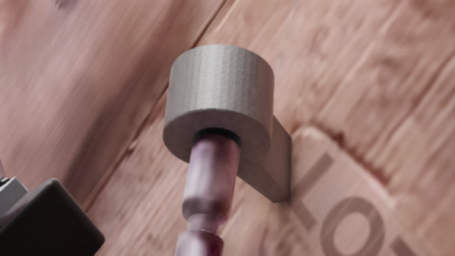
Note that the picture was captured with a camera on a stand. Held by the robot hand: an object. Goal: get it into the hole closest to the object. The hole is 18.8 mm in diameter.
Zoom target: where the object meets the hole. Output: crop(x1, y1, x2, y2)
crop(110, 46, 320, 256)
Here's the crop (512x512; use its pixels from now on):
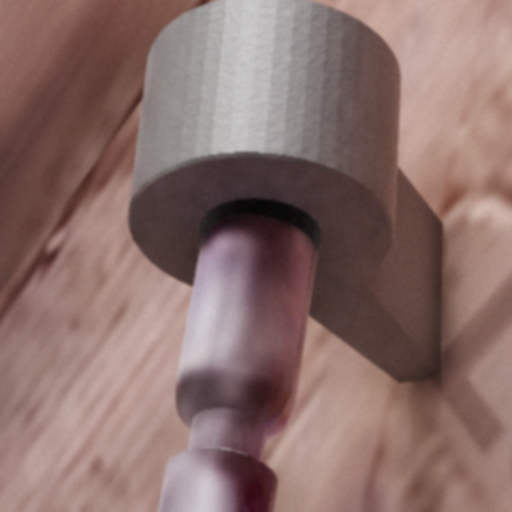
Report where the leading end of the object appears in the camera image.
(260, 245)
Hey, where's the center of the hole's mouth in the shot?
(260, 233)
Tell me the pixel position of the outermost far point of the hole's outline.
(257, 266)
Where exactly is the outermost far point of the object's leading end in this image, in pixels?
(257, 277)
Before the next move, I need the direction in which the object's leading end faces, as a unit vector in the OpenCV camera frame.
[0.13, -0.81, 0.57]
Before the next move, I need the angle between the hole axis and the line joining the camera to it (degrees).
57
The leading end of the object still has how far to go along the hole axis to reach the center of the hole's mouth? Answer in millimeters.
4 mm
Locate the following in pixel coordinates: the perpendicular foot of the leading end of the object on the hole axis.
(258, 252)
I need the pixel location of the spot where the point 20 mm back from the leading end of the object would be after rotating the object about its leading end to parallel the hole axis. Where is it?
(250, 359)
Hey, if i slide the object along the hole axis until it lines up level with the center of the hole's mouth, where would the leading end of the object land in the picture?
(261, 226)
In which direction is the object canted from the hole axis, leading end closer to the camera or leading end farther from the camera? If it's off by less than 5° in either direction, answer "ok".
ok
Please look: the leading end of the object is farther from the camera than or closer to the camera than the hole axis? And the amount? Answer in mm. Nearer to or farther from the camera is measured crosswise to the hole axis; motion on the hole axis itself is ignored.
2 mm closer
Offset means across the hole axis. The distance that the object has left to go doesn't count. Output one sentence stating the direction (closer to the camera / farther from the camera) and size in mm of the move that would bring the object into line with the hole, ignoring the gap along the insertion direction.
Move it 2 mm farther from the camera.
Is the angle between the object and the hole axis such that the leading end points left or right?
right
